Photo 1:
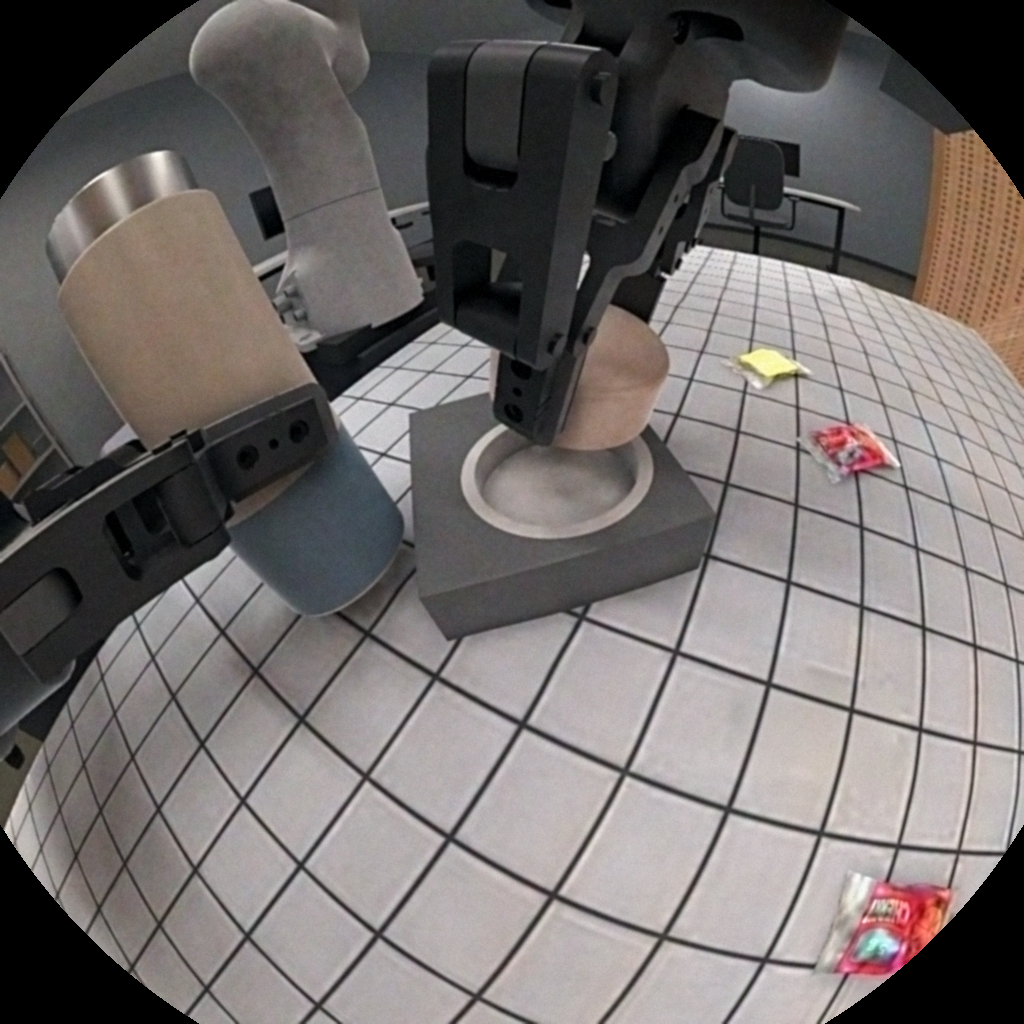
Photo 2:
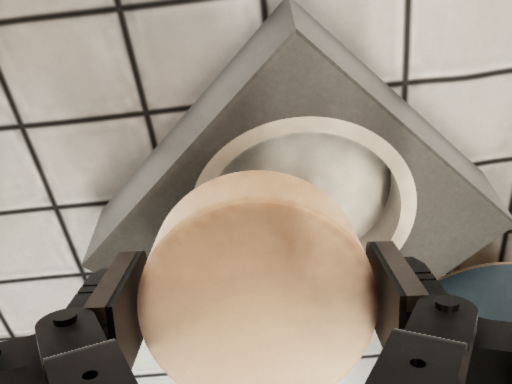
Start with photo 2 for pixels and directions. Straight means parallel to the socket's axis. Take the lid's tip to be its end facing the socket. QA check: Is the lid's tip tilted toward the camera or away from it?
The tip is tilted 16° away from the camera.
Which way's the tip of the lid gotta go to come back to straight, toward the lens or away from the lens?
Toward
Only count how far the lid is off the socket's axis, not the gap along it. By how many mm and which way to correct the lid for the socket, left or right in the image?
16 mm right
